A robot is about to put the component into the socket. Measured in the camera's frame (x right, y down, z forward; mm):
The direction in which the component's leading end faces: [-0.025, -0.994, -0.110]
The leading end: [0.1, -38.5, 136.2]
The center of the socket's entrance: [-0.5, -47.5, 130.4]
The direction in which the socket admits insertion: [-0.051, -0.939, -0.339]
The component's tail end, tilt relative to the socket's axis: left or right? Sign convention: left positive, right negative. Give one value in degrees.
+1
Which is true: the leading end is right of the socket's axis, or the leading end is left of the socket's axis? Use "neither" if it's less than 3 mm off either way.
neither
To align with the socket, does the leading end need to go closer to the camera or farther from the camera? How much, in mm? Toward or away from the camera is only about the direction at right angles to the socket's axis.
closer, 2 mm
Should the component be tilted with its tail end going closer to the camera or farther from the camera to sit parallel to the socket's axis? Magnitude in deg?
farther, 14 deg
